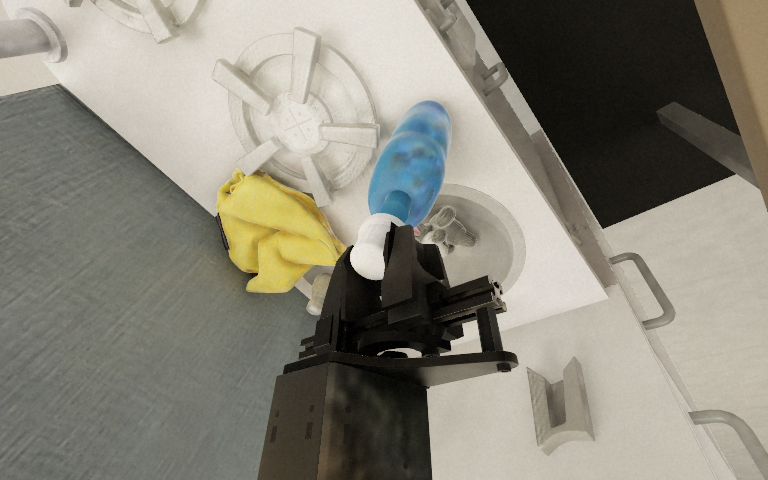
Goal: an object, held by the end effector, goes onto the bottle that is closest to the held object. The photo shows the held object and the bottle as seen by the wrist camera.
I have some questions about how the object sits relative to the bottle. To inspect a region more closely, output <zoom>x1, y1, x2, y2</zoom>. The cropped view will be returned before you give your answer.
<zoom>330, 170, 450, 290</zoom>
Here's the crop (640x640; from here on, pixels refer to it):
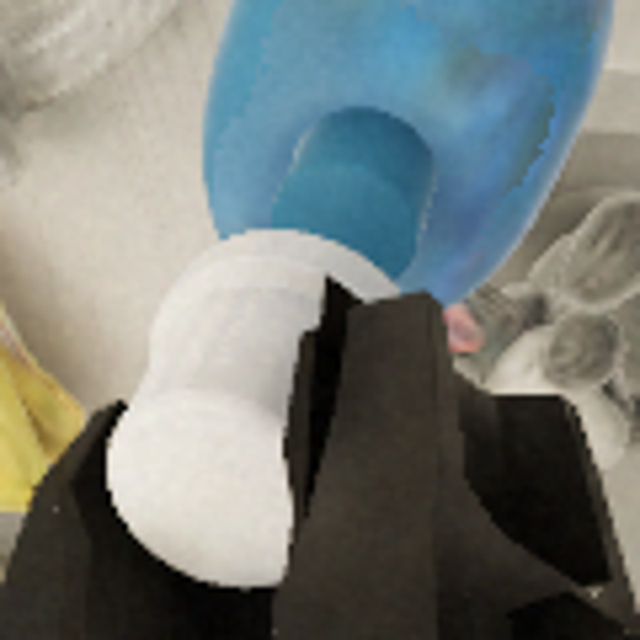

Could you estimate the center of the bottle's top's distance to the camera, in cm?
17.7 cm

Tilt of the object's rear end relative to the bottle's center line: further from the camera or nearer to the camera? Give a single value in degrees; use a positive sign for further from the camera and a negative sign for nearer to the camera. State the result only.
-2

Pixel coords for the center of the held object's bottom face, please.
(297, 349)

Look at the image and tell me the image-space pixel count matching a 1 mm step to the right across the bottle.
9.8

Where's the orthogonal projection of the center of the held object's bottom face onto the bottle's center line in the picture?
(300, 344)

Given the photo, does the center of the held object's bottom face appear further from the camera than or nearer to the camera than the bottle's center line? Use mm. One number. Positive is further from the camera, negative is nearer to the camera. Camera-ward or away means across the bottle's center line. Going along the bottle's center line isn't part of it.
1

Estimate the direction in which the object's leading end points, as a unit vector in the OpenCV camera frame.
[0.29, -0.53, 0.80]

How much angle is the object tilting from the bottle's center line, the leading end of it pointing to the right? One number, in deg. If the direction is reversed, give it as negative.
5

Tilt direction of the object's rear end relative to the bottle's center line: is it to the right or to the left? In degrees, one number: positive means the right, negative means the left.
-5

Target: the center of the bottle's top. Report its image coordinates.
(343, 231)

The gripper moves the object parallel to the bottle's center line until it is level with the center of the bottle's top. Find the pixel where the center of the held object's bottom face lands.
(339, 235)

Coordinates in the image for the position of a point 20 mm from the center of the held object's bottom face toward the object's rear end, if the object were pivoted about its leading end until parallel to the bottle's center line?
(245, 485)
